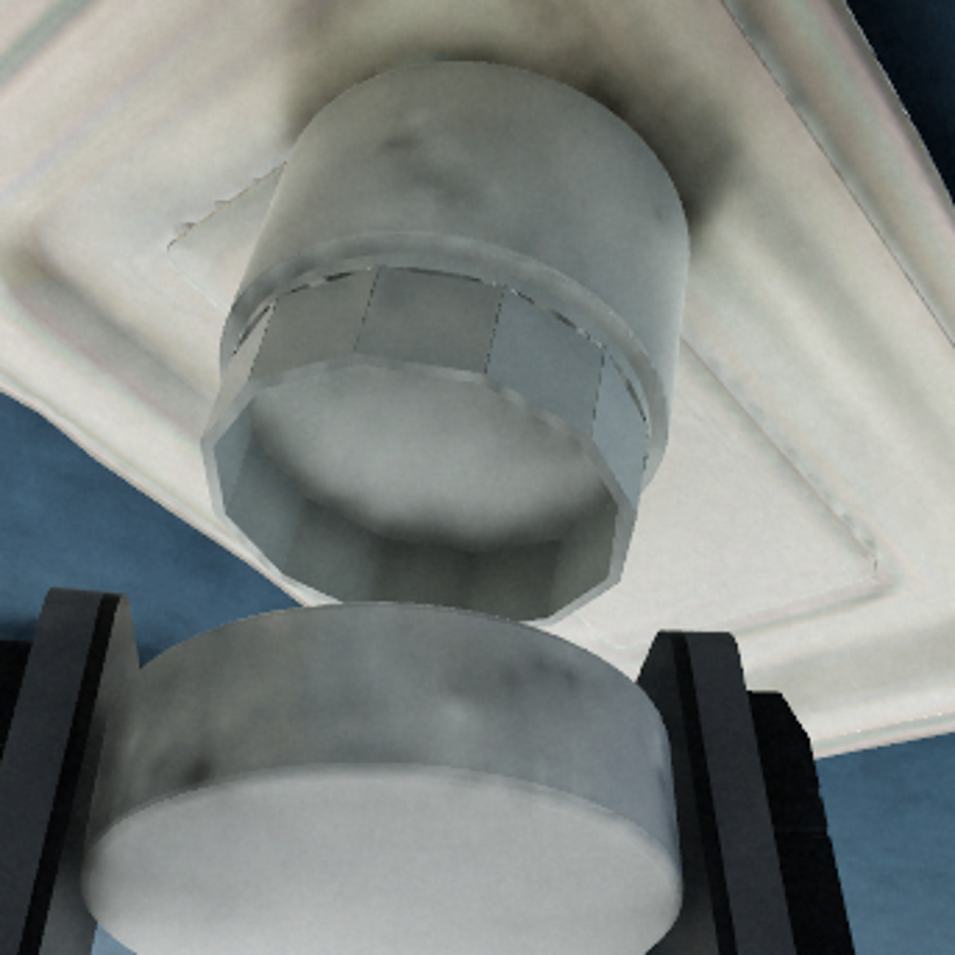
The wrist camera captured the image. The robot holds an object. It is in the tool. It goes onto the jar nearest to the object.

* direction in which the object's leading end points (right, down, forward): [0.01, -0.82, 0.57]
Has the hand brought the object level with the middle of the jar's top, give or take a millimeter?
no
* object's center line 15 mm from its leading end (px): (383, 904)
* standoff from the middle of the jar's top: 28.2 mm
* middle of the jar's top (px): (415, 515)
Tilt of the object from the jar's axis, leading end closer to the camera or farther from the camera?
farther
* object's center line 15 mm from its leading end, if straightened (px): (357, 904)
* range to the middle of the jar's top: 14.2 cm
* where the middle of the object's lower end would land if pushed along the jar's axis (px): (440, 530)
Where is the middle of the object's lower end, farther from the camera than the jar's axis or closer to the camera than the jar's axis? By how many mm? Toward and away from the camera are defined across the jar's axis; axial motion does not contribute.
farther, 1.6 mm
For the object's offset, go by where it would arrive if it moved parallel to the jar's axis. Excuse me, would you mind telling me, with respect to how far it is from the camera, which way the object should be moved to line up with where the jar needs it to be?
Nearer the camera
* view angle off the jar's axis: 53.5°
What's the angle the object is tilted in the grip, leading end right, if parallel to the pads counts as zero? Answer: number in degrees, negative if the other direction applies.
0.4
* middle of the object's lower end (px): (389, 759)
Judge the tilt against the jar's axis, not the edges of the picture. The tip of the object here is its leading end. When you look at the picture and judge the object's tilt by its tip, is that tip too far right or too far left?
The tip is too far left.
